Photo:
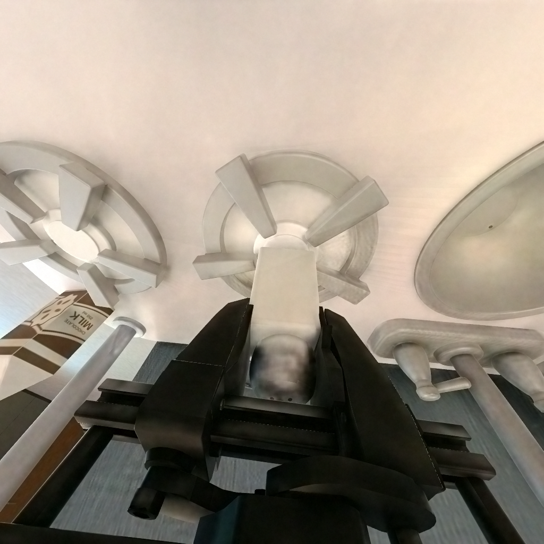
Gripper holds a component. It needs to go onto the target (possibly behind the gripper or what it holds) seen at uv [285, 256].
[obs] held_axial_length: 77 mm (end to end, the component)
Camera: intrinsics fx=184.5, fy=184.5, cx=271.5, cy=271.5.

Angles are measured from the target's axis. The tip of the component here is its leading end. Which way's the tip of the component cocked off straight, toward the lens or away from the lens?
Away
